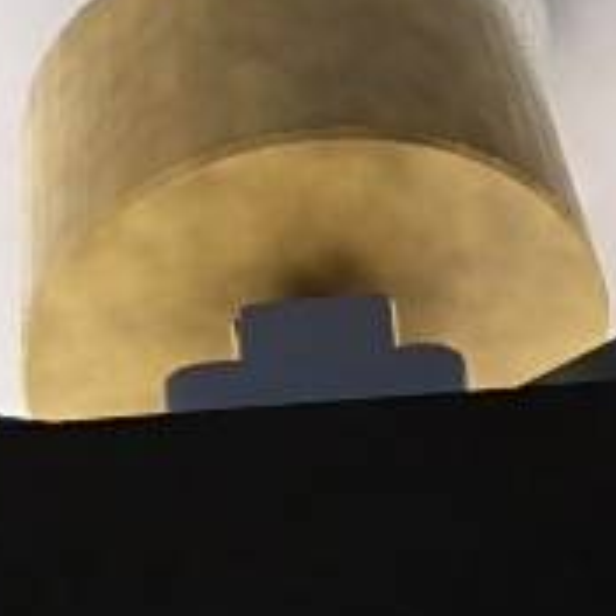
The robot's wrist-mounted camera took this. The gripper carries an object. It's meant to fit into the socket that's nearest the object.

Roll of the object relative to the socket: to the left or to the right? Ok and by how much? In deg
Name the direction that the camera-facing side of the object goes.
Right, 0.2°
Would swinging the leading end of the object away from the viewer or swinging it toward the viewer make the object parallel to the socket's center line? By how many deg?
Away, 8.7°
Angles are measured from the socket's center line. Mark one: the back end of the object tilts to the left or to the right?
left
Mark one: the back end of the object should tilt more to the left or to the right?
right
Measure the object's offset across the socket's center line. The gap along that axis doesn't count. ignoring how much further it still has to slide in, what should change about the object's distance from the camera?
make it farther
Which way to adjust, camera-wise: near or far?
Far.
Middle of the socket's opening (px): (319, 365)
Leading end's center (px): (320, 343)
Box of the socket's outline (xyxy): [228, 293, 406, 434]
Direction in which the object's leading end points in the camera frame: [-0.05, -0.68, 0.73]
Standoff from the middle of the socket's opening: 1.7 mm
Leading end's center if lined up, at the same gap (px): (323, 386)
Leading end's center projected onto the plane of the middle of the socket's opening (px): (316, 322)
